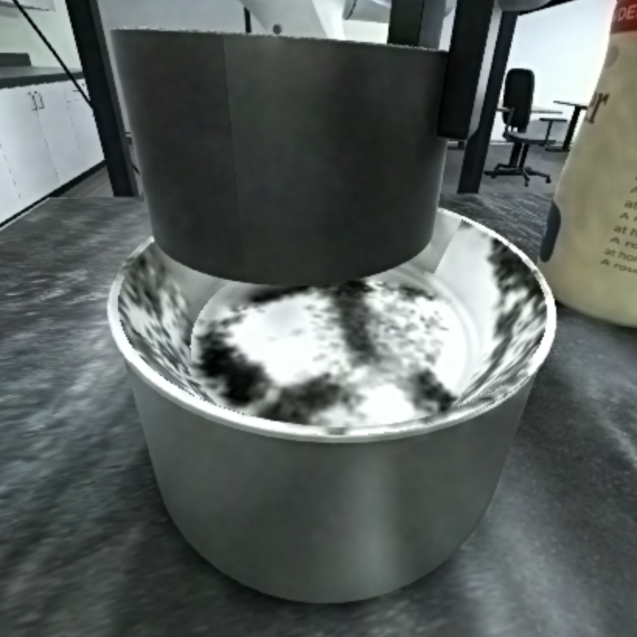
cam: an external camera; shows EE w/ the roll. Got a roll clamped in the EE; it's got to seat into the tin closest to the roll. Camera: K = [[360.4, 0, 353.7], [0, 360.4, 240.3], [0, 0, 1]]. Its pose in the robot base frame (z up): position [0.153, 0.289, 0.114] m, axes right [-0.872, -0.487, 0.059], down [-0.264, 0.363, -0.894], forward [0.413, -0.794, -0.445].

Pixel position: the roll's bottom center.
[300, 212]
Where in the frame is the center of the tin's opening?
[339, 254]
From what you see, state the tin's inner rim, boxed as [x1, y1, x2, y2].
[119, 191, 545, 423]
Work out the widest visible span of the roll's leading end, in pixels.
281 px
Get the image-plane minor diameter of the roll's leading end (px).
112 px
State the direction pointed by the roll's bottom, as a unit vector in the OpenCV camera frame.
[-0.05, 0.89, 0.45]
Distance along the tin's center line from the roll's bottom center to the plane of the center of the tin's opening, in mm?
6.4 mm
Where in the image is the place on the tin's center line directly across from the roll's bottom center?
[340, 235]
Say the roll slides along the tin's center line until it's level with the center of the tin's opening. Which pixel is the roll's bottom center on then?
[300, 230]
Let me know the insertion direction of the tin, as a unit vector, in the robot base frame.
[0.00, 0.00, -1.00]
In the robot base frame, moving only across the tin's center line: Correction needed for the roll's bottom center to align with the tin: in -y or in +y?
+y
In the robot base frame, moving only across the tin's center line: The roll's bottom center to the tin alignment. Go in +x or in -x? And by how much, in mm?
-x, 19.7 mm
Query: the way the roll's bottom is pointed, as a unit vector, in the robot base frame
[-0.01, -0.01, -1.00]
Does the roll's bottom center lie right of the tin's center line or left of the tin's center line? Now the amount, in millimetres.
left, 12.6 mm
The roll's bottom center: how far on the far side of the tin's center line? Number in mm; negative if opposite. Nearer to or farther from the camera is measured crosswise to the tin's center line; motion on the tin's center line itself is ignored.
+16.7
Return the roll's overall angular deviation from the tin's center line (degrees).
1 degree
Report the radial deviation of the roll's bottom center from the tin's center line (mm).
20.9 mm
